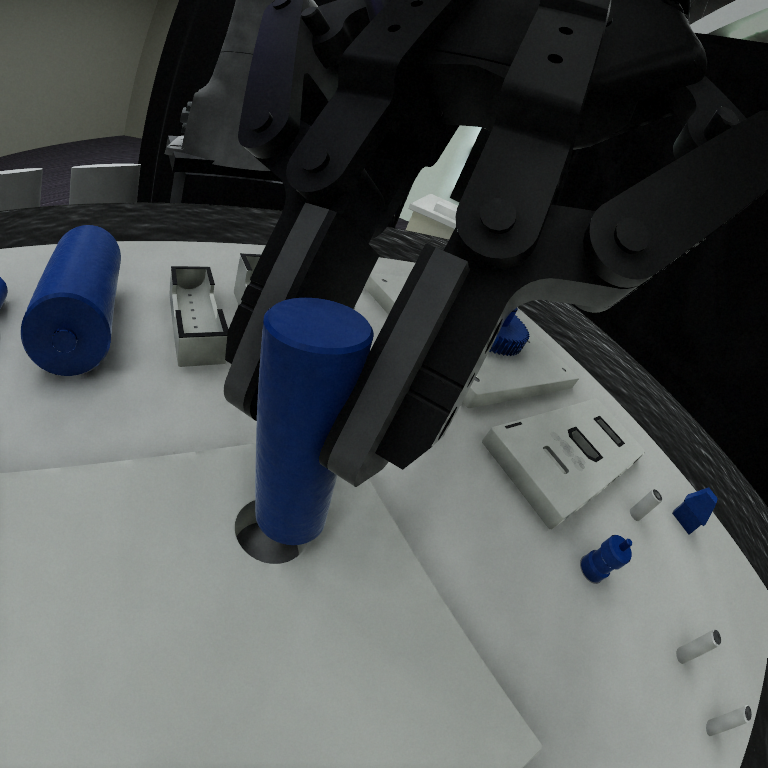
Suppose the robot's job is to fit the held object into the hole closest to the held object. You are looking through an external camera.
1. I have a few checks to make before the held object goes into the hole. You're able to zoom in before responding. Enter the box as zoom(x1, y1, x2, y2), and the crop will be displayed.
zoom(150, 250, 480, 580)
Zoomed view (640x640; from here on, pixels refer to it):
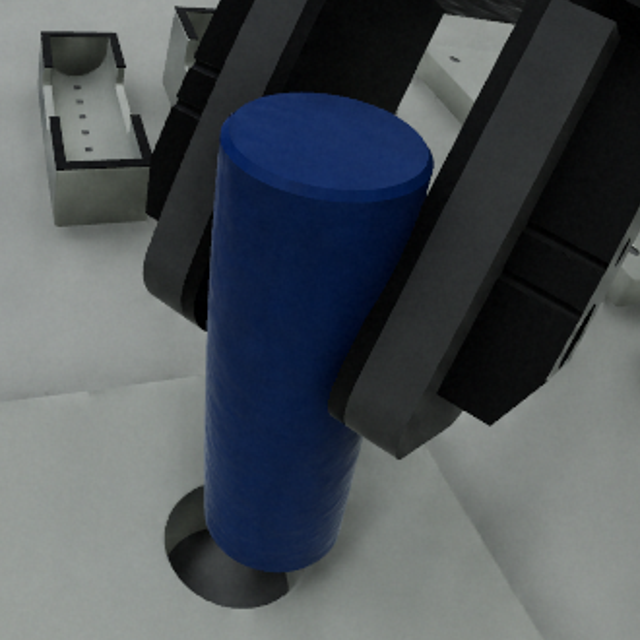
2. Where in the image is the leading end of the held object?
(273, 515)
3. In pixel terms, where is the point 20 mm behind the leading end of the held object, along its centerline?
(287, 402)
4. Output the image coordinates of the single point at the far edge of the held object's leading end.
(288, 464)
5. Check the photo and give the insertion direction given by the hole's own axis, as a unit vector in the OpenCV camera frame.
[-0.35, 0.74, 0.58]
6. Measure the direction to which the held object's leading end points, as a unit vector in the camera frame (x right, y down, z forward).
[-0.24, 0.79, 0.56]
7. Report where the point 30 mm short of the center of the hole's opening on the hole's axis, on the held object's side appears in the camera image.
(280, 384)
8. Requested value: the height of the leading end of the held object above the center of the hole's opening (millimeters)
4
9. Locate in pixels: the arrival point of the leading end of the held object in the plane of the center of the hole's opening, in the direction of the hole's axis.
(268, 530)
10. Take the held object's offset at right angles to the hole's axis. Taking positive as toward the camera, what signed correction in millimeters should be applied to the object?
+3 mm
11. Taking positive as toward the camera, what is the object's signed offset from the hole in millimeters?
-3 mm
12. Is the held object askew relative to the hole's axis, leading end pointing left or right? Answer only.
right
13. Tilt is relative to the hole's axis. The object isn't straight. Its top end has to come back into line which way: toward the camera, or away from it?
toward
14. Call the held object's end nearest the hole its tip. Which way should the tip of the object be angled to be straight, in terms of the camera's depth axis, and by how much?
Away from the camera, 2°
